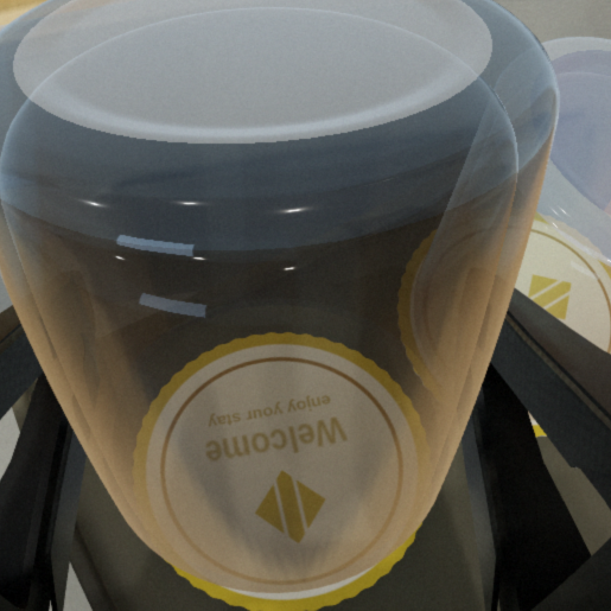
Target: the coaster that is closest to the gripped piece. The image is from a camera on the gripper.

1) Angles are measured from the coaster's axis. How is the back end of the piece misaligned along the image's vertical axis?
Tilted up
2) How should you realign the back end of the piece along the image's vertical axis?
Tilt it down
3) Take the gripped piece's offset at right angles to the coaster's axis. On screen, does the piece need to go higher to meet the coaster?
No
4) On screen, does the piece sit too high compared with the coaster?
Yes
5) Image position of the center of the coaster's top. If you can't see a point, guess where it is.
(280, 467)
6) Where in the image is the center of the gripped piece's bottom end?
(274, 425)
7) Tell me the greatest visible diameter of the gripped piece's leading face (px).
347
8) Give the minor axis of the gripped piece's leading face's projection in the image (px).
293
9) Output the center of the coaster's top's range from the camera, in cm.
15.7 cm
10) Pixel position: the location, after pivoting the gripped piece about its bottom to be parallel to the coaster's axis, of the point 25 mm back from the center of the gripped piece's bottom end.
(269, 391)
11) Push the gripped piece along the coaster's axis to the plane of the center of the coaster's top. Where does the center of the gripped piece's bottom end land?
(279, 456)
